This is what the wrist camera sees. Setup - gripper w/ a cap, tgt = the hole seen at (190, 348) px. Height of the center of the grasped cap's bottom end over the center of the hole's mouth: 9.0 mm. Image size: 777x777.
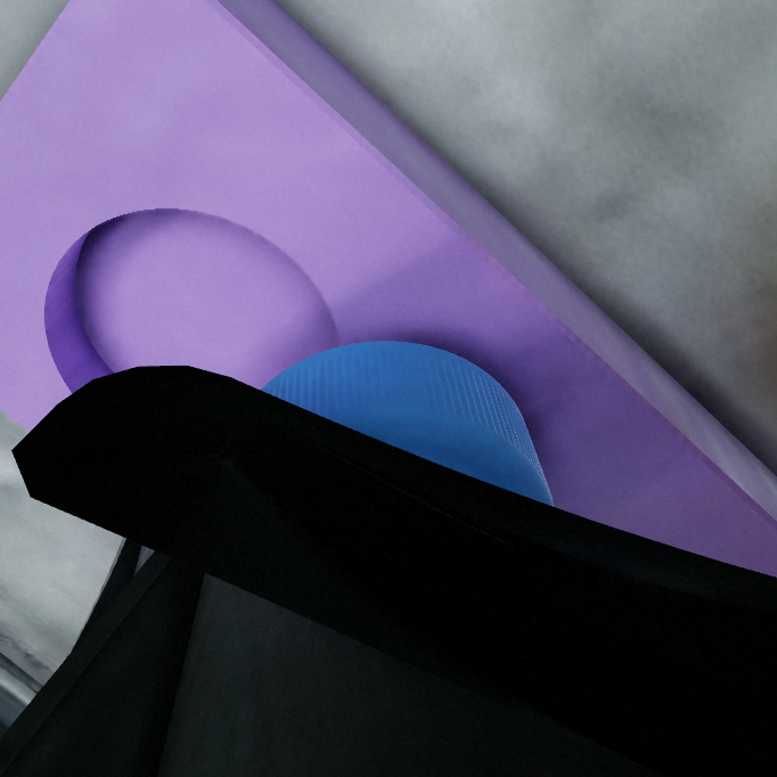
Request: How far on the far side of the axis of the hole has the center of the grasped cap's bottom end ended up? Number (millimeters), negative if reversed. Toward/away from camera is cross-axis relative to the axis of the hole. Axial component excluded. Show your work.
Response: Leading end at (379, 472), hole at (190, 348)
Gap along the axis ≈ 9.0 mm
Pushed straight in, it lands at (386, 421)
Its miss has a component of 6.9 px away from the camera
Scale that way ≈ 6.9 px/mm
Offset = 6.9 / 6.9 = 1.0 mm
Answer: 1.0

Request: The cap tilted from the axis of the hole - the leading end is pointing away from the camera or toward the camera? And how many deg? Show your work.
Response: Leading end at (379, 472)
10 mm back along its center line: (386, 539)
If it were straight, that would be at (368, 541)
The difference has a component of 6.0 px toward the camera
At about 7.59 px/mm, that's 6.0 / 7.59 = 0.8 mm
Its back end leans asin(0.8 / 10) = 5° that way, so its leading end points away from the camera
Answer: Away, 5°

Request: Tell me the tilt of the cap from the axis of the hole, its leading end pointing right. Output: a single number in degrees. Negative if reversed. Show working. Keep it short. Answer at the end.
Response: Leading end at (379, 472)
10 mm back along its center line: (386, 539)
If it were straight, that would be at (368, 541)
The difference has a component of 15.8 px right
At about 10.22 px/mm, that's 15.8 / 10.22 = 1.5 mm
Its back end leans asin(1.5 / 10) = 9° that way, so its leading end points left
Answer: -9
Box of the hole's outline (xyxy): [44, 208, 340, 466]
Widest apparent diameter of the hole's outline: 306 px
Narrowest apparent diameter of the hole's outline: 244 px
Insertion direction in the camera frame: [0.12, -0.47, 0.87]
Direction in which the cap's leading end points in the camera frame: [-0.05, -0.45, 0.89]
